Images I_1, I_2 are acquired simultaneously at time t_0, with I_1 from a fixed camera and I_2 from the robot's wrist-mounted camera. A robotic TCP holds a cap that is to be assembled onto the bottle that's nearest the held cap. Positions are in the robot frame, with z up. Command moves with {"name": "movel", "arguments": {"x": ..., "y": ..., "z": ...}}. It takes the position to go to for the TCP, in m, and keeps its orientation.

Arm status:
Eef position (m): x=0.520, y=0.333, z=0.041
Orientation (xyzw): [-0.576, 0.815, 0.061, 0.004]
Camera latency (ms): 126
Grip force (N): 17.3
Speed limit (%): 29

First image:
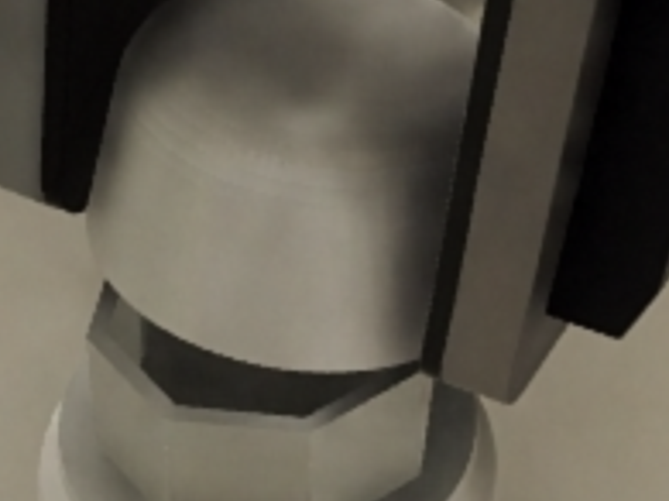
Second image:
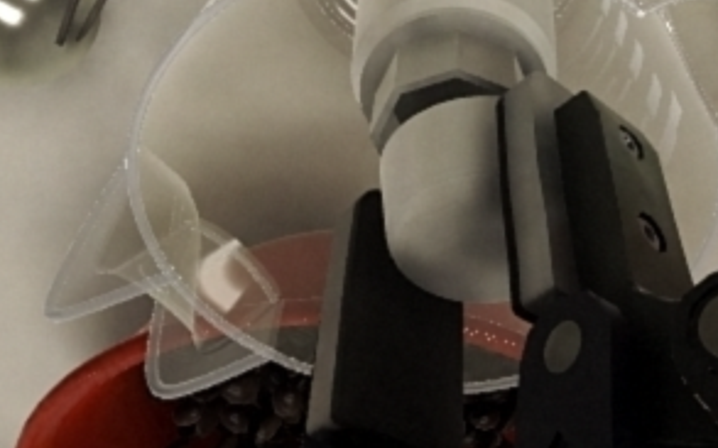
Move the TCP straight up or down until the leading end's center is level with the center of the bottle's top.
{"name": "movel", "arguments": {"x": 0.520, "y": 0.333, "z": 0.038}}
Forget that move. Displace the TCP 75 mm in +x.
{"name": "movel", "arguments": {"x": 0.595, "y": 0.333, "z": 0.041}}
